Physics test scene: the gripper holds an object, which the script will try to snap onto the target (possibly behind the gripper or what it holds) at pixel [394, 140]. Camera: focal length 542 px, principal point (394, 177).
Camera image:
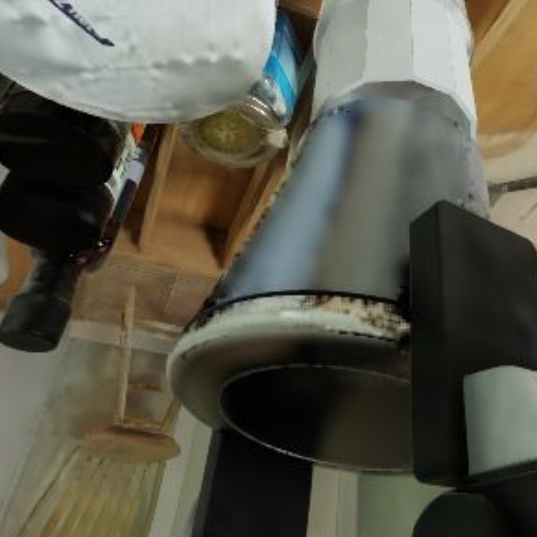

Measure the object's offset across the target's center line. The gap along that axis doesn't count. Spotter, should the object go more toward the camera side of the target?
Yes
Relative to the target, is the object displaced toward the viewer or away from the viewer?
Away from the viewer
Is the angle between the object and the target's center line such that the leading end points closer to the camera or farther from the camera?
Farther
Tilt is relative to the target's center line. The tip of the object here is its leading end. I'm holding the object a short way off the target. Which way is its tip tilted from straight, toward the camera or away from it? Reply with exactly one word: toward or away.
away
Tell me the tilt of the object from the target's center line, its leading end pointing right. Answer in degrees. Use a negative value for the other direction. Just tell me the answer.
7
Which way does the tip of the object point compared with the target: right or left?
Right
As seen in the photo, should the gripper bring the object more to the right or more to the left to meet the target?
It should bring it more to the right.
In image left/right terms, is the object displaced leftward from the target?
Yes
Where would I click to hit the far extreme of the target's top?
(394, 192)
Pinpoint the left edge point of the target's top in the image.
(310, 140)
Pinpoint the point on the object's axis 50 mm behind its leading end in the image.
(359, 361)
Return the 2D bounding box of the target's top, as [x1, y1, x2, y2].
[312, 76, 475, 190]
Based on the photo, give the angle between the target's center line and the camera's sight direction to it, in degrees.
46°
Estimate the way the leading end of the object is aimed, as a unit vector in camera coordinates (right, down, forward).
[0.11, -0.71, 0.69]
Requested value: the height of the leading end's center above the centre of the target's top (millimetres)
5.3 mm
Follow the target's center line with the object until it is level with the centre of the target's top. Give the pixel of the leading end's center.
(389, 157)
